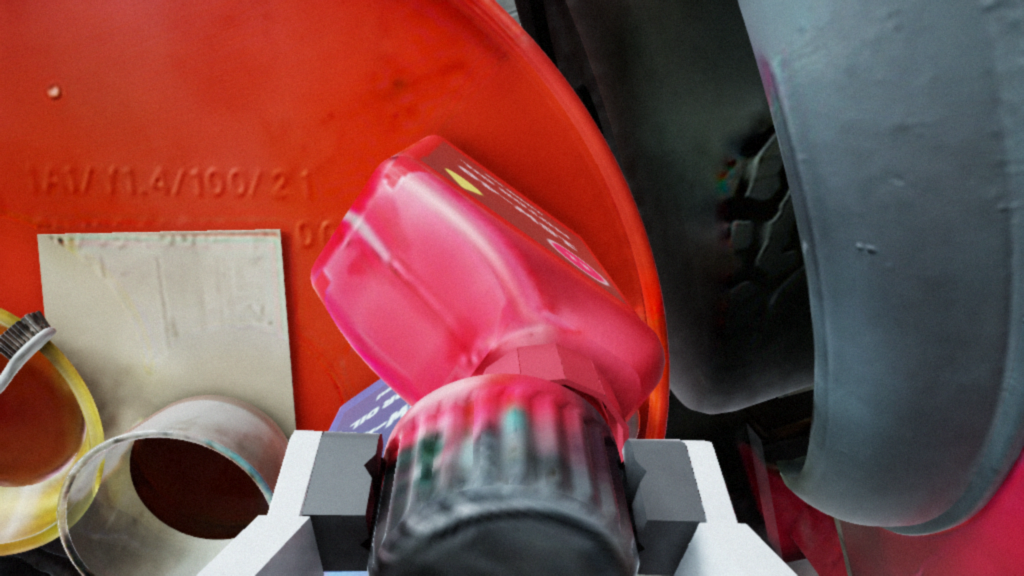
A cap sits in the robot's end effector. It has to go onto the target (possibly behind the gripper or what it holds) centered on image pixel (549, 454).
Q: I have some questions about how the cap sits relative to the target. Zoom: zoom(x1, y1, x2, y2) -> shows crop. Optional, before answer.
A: zoom(270, 76, 770, 576)
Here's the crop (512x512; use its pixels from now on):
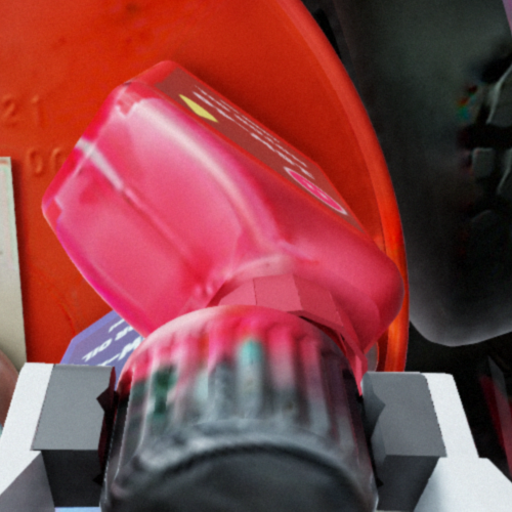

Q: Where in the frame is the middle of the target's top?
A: (286, 387)

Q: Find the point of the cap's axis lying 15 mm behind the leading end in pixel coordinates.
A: (238, 470)

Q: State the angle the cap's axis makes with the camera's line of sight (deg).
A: 41

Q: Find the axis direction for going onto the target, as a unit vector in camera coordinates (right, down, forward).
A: [-0.04, -0.28, 0.96]

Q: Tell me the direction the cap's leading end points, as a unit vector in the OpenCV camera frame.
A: [-0.03, -0.42, 0.90]

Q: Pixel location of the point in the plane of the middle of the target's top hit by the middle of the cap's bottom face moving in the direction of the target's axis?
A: (234, 340)

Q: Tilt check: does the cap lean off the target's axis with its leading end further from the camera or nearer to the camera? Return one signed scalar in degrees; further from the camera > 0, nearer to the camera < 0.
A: -9

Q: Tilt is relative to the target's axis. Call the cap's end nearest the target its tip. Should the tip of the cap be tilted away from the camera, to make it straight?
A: Yes

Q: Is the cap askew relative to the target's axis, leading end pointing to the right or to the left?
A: Right

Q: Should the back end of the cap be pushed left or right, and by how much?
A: Right, 2°

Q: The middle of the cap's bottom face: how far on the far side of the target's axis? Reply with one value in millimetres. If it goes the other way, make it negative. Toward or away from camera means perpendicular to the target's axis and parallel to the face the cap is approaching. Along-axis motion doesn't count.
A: -13.4
